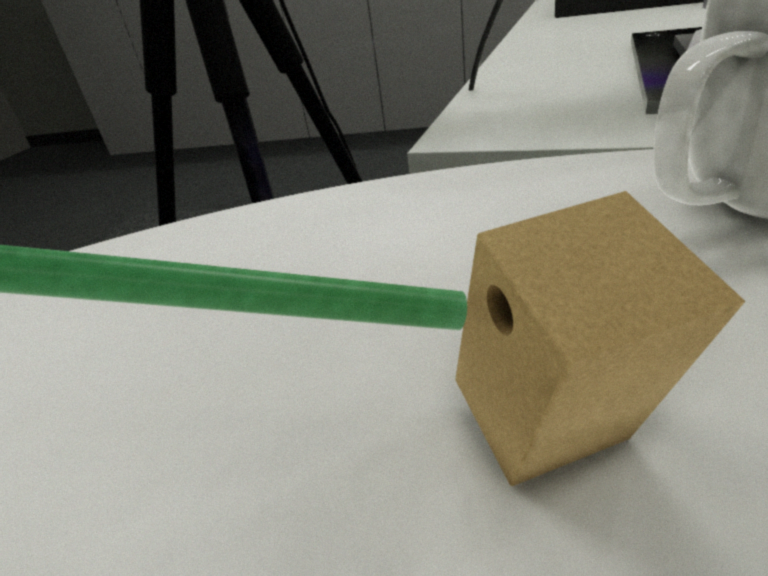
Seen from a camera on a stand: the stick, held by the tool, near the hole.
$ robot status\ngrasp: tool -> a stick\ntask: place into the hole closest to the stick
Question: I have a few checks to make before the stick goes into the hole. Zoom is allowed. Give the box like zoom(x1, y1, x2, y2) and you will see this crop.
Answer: zoom(310, 150, 560, 400)
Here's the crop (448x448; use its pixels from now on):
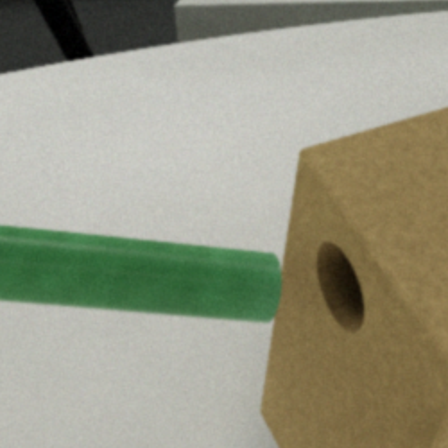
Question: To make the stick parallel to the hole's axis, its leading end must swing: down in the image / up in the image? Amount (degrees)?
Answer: 21° up
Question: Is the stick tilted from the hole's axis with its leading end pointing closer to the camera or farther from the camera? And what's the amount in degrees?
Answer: 4° farther
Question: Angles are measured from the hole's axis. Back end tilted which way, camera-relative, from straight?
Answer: Toward the camera.
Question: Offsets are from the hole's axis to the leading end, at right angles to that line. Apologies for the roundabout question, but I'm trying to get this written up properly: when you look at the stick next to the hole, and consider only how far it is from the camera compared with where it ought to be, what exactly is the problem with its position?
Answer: It's too close to the camera
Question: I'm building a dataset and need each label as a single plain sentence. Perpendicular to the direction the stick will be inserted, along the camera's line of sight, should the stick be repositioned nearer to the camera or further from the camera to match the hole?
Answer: It should be repositioned further from the camera.
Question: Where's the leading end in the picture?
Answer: x=268, y=288
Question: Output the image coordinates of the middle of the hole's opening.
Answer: x=339, y=287
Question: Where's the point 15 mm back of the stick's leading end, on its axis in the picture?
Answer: x=139, y=276
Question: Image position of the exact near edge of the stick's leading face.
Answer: x=281, y=284
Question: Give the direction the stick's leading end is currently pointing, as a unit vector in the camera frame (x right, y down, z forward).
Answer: [0.97, 0.09, 0.20]
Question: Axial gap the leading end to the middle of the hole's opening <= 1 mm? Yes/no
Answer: No
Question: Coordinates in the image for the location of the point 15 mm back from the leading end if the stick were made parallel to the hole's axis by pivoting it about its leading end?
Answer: x=143, y=327
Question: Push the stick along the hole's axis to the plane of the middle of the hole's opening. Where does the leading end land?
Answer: x=363, y=257
